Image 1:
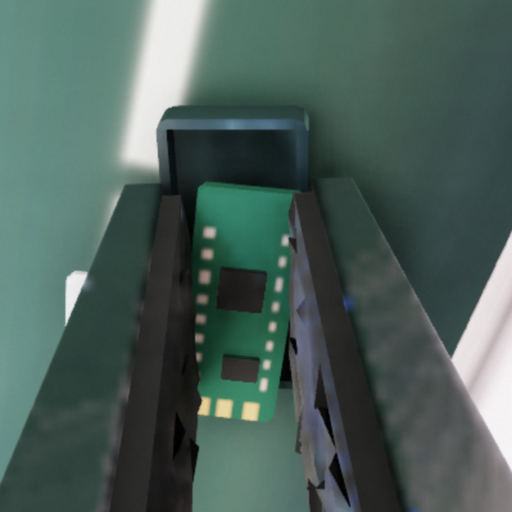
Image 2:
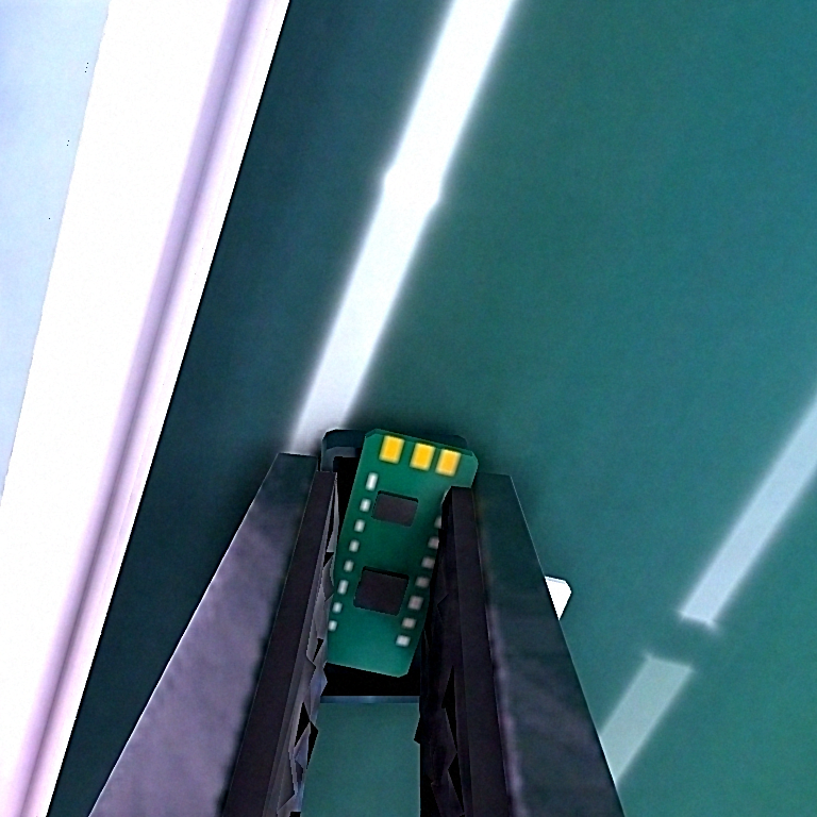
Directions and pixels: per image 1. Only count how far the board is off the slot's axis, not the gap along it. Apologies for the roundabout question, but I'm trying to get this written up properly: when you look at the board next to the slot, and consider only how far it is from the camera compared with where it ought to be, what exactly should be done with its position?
Move it closer to the camera

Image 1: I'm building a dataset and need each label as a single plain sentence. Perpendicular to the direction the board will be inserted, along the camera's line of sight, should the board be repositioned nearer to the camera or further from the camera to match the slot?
It should be repositioned nearer to the camera.

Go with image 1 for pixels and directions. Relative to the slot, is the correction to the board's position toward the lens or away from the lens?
Toward the lens

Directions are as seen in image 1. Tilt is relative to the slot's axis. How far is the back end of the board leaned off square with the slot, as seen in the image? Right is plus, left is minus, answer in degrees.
7.3°

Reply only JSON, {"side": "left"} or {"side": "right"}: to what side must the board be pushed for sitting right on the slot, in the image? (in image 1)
{"side": "left"}

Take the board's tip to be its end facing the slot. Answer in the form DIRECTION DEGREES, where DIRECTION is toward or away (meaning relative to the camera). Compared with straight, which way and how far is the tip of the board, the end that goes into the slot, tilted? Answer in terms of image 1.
away 2.7

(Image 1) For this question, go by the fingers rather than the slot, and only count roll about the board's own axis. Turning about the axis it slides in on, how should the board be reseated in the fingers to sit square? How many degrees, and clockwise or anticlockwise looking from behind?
8.3 degrees anticlockwise

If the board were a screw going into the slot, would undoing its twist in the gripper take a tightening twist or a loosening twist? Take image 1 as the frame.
It would take a loosening twist of 8.3 degrees.
